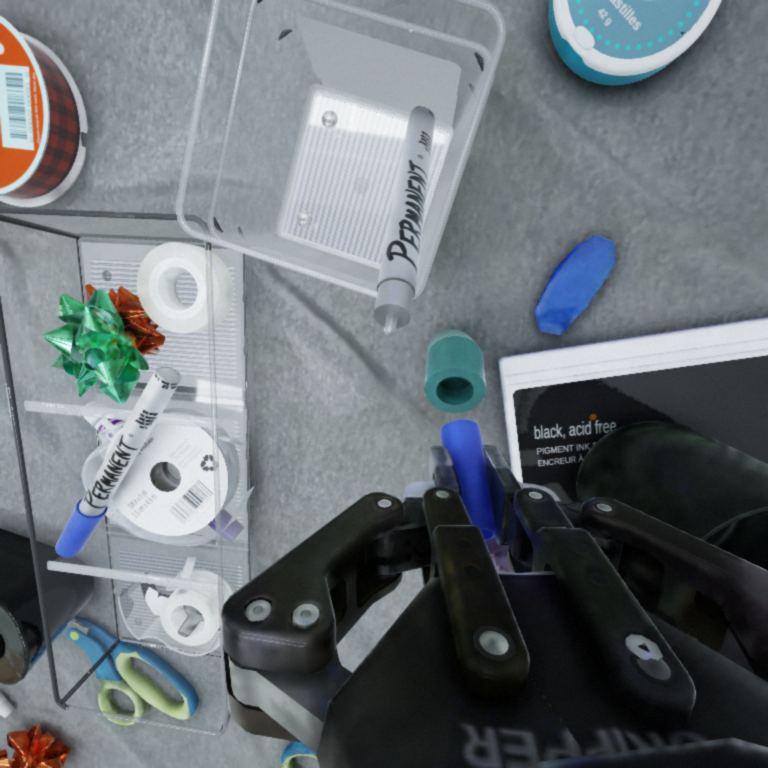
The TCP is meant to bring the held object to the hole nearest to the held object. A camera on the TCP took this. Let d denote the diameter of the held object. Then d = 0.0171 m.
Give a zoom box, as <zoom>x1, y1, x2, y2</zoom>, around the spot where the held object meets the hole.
<zoom>320, 320, 550, 550</zoom>
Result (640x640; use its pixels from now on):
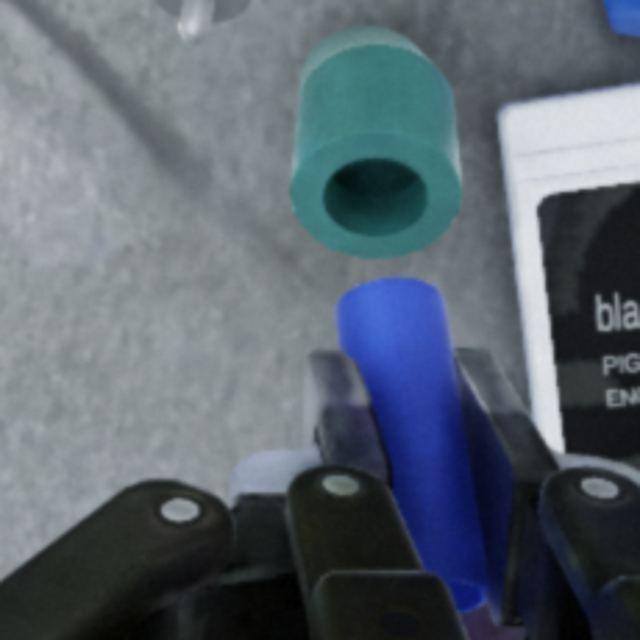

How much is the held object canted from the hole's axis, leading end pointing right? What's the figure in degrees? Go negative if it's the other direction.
-6.6

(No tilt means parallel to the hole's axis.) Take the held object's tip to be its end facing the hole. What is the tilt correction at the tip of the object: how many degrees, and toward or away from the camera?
11.5° away from the camera

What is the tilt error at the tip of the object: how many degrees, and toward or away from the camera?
11.5° toward the camera

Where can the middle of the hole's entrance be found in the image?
x=375, y=198

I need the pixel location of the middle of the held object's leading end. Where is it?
x=389, y=307

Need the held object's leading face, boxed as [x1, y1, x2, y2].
[334, 276, 445, 335]

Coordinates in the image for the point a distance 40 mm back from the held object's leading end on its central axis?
x=427, y=561

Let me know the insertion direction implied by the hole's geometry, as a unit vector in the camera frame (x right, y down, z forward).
[0.13, -0.64, 0.76]

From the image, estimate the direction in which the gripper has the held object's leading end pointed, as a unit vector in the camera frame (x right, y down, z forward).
[-0.01, -0.77, 0.63]

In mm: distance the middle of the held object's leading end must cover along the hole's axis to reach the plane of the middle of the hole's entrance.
28 mm

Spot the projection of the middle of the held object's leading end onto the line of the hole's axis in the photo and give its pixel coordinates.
x=375, y=315

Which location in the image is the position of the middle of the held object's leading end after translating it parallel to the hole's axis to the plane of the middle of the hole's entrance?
x=387, y=190
